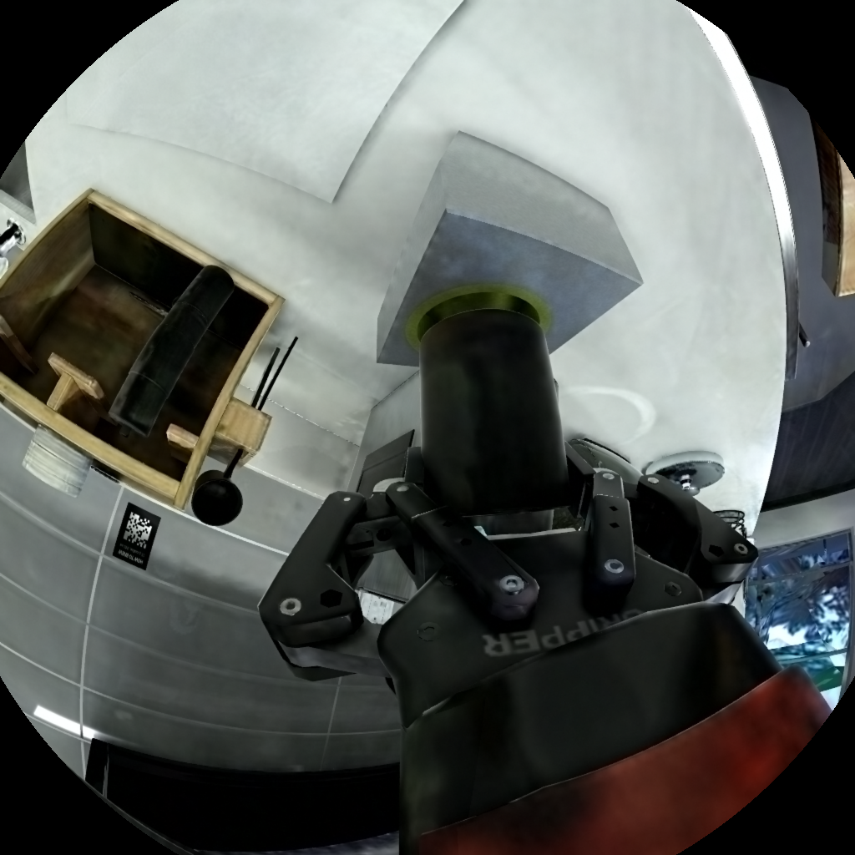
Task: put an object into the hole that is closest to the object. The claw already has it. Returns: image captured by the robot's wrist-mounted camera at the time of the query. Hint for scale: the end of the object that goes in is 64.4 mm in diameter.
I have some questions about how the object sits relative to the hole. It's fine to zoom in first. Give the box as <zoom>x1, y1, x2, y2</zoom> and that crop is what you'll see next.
<zoom>250, 190, 660, 600</zoom>
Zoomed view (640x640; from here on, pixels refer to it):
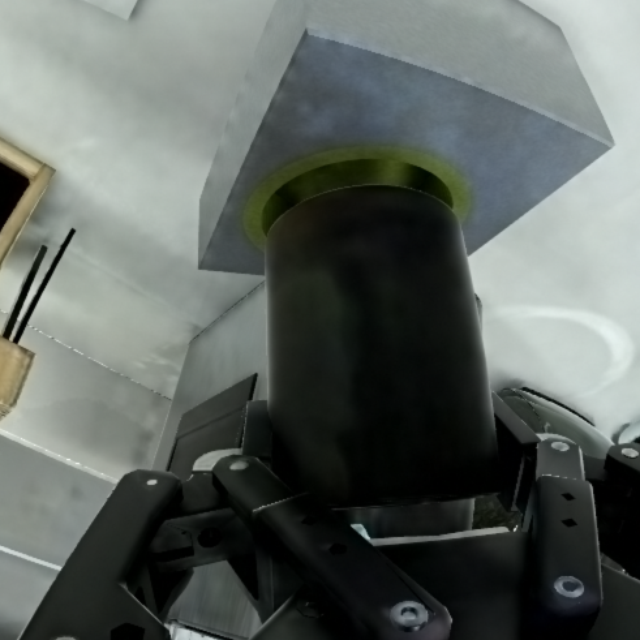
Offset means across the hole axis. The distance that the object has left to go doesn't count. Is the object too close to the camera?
Yes.
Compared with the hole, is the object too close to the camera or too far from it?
Too close
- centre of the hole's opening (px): (357, 218)
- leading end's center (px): (362, 238)
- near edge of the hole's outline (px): (349, 160)
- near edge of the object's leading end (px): (355, 181)
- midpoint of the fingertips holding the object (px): (369, 417)
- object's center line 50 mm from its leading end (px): (378, 389)
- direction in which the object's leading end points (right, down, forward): [-0.04, -0.96, 0.29]
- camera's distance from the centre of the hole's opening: 18.1 cm
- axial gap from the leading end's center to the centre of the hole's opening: 9.4 mm
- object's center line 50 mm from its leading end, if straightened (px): (379, 389)
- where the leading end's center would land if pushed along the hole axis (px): (359, 214)
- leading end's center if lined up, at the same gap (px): (360, 243)
